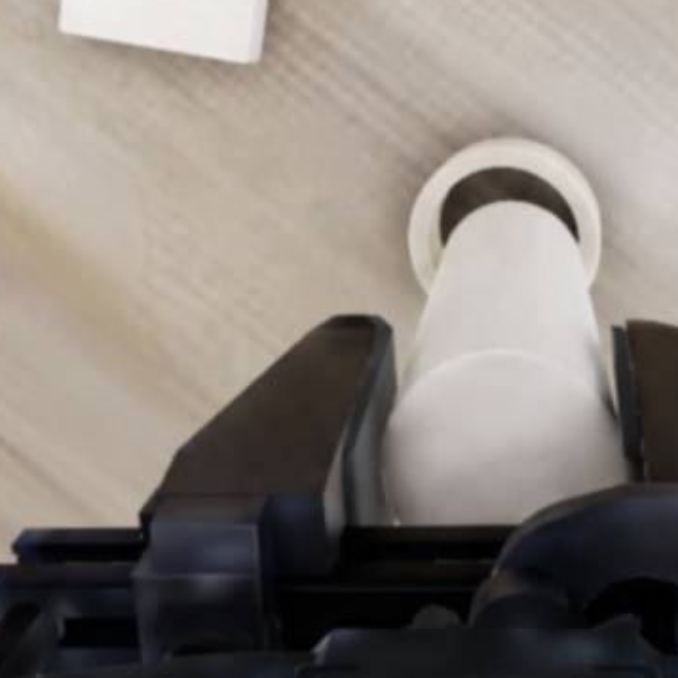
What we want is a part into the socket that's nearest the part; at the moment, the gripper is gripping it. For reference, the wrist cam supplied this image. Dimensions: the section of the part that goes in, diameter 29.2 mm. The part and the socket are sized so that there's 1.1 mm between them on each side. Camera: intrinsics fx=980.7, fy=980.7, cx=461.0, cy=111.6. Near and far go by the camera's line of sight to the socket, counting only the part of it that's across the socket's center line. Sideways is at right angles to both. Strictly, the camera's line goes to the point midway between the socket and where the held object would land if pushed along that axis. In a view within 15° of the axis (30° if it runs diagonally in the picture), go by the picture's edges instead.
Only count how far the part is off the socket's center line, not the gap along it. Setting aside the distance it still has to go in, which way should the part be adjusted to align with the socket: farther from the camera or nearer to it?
Nearer
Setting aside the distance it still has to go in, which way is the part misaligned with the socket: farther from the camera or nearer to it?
Farther
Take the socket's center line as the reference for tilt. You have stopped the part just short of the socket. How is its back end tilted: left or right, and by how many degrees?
Right, 4°
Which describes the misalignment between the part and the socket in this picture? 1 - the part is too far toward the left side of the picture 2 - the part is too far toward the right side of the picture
2
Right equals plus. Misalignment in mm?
3.7 mm
